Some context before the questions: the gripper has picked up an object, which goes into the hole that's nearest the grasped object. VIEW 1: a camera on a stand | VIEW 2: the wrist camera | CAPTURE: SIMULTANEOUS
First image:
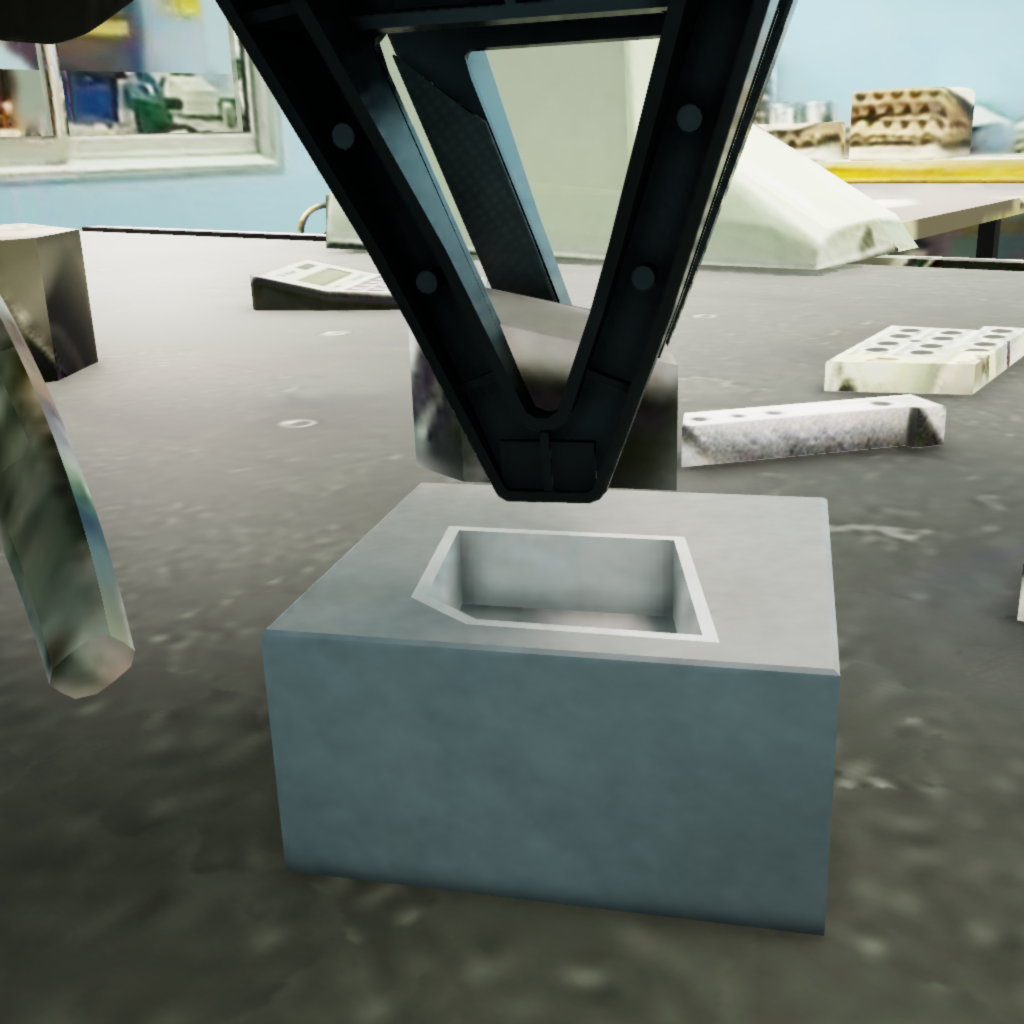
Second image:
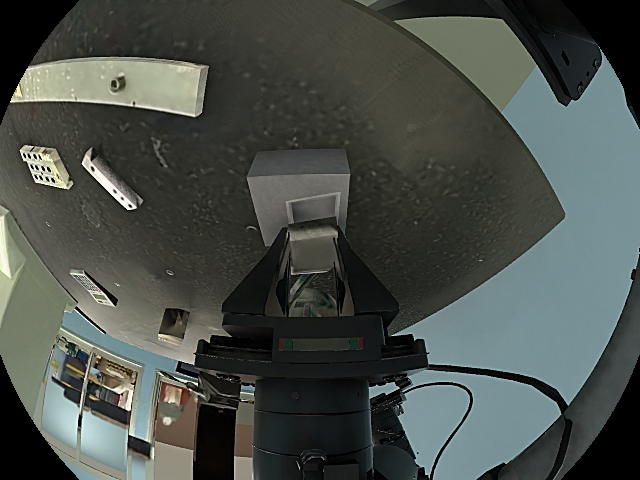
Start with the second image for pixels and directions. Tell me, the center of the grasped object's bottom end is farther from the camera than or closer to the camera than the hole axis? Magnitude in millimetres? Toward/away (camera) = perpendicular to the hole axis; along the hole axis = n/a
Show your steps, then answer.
The second image: leading end at (312, 236), hole at (313, 216)
The first image: leading end at (548, 451), hole at (565, 576)
Let g be the gap along the axis, d the offset away from the second image's camera, and s the offset to the right in the second image
s ≈ -0.3 mm
In the second image it looks 14.5 mm out along the axis: 0.69 g + 0.72 d = 14.5
In the first image it looks -2.0 mm across the axis (right is positive): -0.97 d - 0.24 s = -2.0
Solving: g = 18.8 mm, d = 2.1 mm
Final answer: 2.1 mm farther
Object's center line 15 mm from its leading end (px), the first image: (546, 347)
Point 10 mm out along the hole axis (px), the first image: (564, 511)
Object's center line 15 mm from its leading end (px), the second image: (312, 252)
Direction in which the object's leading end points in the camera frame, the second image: [-0.01, -0.76, 0.65]
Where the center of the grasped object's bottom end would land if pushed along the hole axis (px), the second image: (312, 218)
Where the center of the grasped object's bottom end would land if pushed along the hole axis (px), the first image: (551, 574)
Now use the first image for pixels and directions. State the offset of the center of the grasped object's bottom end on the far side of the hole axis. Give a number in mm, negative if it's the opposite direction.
0.8
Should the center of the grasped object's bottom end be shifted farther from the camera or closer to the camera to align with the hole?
Closer
